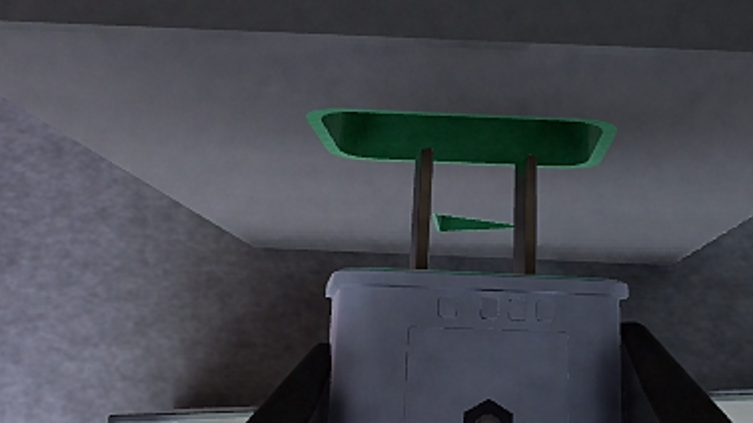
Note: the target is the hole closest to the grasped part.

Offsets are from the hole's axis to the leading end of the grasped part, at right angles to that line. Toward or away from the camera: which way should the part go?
Away from the camera
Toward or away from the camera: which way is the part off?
Toward the camera
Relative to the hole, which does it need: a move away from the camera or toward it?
away
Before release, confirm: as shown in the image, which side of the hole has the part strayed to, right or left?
Right
